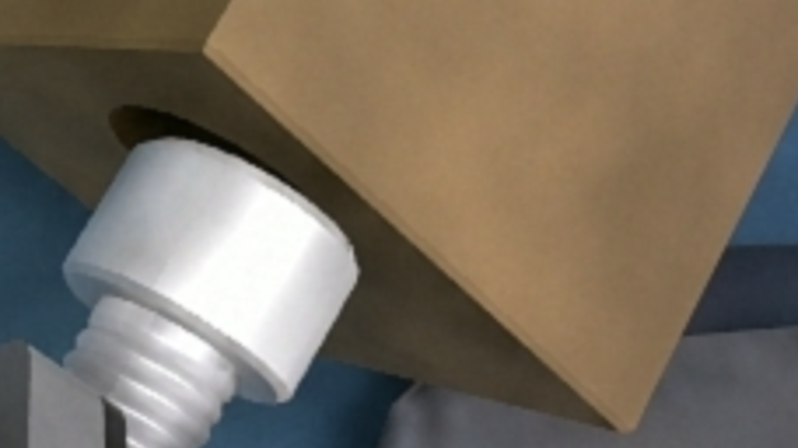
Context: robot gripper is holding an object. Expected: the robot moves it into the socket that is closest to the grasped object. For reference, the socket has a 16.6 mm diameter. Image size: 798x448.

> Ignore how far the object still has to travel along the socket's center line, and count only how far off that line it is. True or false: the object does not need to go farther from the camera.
False
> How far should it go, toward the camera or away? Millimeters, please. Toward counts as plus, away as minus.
-8.9 mm
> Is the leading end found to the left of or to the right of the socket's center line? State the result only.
Right
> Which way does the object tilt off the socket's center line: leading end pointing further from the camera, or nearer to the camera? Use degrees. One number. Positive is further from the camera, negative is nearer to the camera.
0
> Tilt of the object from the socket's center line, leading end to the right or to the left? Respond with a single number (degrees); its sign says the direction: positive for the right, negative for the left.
1
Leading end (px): (251, 201)
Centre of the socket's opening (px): (216, 176)
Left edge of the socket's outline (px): (108, 114)
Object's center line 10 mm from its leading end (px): (170, 339)
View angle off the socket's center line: 74 degrees
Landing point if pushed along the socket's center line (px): (273, 162)
